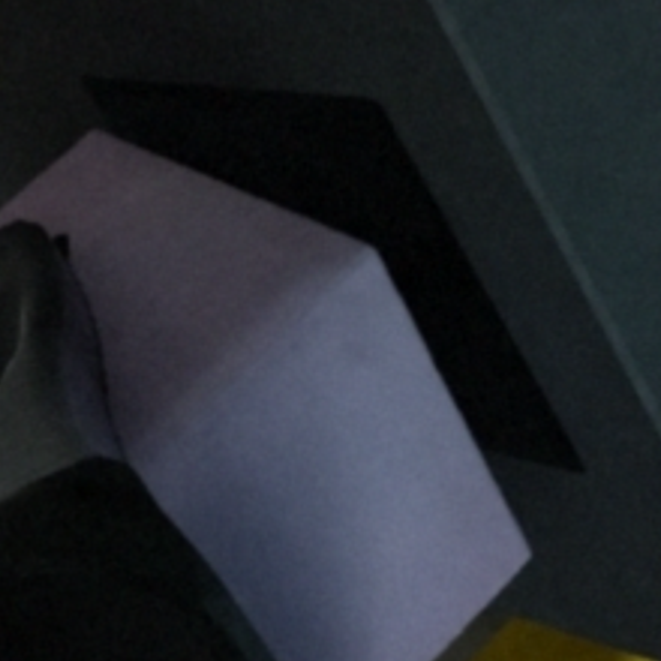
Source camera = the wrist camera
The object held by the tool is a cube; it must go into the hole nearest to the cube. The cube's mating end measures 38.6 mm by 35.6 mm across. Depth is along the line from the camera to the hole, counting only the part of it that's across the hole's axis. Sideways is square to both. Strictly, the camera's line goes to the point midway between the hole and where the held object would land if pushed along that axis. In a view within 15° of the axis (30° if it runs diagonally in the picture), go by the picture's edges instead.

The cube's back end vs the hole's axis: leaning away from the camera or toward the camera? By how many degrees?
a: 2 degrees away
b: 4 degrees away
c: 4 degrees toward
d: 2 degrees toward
b
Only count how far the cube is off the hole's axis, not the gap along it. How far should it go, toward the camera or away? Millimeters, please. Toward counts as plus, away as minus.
+6 mm
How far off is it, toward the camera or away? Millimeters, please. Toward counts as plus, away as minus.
-6 mm
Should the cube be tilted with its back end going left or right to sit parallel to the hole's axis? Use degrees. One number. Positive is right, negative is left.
1
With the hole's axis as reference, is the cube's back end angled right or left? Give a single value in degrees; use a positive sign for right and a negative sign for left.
-1
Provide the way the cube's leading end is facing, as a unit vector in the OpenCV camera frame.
[0.66, -0.67, 0.35]
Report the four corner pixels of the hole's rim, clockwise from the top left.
(73, 75), (377, 97), (590, 476), (284, 401)
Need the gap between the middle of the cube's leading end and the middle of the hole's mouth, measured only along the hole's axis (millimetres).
2 mm
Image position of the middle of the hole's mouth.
(324, 270)
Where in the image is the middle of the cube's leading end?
(314, 334)
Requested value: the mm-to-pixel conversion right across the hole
12.4
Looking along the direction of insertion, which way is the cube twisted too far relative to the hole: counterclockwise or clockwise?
clockwise
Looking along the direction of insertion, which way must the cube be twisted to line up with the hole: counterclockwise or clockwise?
counterclockwise
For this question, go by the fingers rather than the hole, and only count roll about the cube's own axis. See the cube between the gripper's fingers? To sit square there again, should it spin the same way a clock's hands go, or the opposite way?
It should spin the opposite way to a clock's hands, by 5°.
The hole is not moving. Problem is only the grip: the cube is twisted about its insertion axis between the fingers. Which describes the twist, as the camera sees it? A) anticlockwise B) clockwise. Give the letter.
B
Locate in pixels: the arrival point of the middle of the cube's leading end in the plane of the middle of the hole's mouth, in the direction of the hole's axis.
(332, 316)
